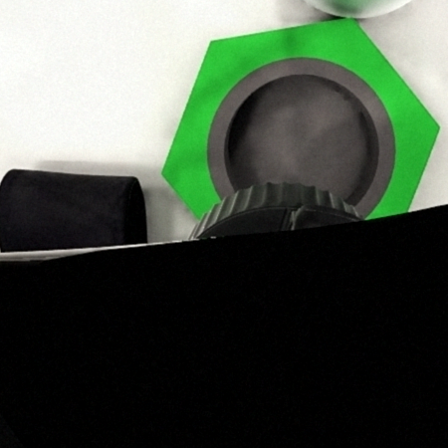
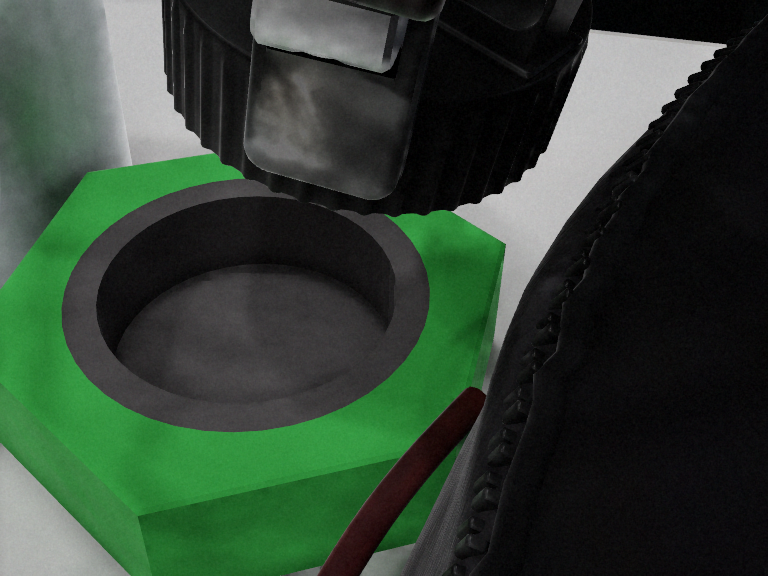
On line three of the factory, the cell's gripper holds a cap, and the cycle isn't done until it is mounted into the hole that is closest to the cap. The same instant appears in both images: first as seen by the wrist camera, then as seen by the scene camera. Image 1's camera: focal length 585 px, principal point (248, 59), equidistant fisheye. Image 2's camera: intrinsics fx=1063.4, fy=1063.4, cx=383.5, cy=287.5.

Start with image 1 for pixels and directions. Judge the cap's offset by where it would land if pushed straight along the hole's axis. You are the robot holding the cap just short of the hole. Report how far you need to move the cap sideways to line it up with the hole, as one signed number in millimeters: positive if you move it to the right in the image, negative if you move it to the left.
+9 mm

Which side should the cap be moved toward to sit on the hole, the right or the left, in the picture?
right

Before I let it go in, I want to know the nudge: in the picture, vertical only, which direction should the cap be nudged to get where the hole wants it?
Up

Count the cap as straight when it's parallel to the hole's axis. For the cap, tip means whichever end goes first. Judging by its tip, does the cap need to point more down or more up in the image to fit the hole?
down
